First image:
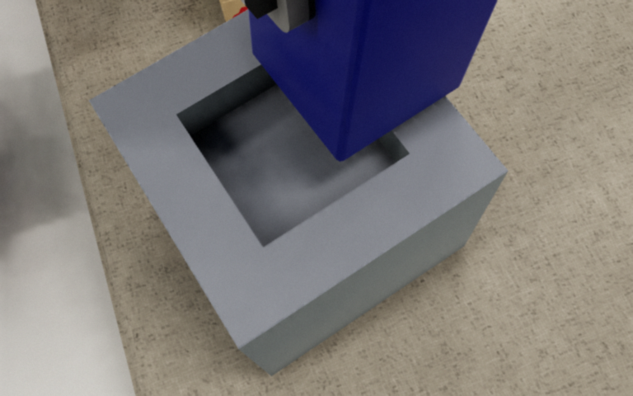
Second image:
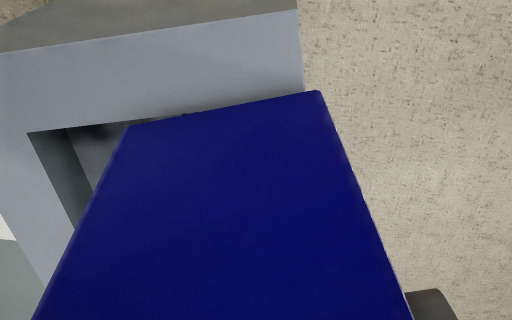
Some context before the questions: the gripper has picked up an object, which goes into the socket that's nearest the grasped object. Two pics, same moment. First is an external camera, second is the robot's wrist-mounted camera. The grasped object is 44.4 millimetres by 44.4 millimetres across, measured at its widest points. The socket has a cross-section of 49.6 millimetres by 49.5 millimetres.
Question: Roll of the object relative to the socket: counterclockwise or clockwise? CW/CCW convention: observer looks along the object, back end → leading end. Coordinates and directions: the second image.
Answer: counterclockwise

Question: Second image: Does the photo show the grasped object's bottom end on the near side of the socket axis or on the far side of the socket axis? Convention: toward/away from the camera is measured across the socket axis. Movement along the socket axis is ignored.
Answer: near side

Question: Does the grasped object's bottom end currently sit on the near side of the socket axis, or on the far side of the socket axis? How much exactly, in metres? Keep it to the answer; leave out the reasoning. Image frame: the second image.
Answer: near side, 0.0162 m
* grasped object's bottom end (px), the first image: (355, 69)
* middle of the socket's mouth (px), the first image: (290, 133)
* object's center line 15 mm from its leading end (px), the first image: (360, 38)
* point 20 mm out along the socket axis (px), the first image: (284, 100)
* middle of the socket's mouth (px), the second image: (150, 202)
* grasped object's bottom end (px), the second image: (241, 186)
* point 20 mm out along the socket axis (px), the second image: (126, 256)
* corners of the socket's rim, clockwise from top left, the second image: (25, 132), (222, 108), (255, 261), (96, 273)
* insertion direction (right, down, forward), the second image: [0.05, -0.53, 0.84]
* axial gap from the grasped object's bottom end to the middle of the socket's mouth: 0.0039 m
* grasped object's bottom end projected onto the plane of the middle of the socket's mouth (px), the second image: (242, 177)
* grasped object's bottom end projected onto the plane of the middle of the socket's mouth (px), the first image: (355, 76)

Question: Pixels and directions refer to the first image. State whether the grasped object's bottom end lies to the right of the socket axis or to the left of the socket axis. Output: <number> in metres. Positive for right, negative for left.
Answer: +0.0203

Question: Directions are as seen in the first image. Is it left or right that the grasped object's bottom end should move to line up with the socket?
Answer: left
